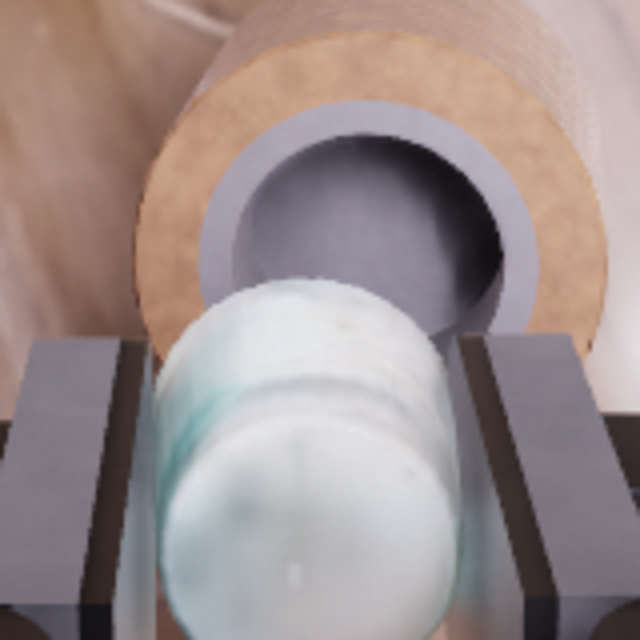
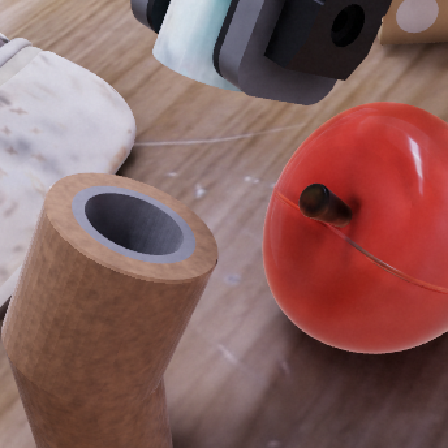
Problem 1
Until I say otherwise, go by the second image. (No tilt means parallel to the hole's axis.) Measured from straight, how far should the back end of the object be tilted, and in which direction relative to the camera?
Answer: 5.4°, toward the camera
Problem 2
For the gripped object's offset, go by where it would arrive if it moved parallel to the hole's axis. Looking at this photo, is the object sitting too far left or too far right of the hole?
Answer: It's sitting too far right.
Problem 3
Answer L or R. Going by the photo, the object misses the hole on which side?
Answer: R
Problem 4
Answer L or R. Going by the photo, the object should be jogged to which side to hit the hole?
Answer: L
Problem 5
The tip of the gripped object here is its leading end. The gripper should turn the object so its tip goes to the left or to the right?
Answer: So the tip goes to the left.
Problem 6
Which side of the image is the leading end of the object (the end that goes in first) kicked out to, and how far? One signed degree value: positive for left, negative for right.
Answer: -3.9°
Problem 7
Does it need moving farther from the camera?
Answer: Yes.
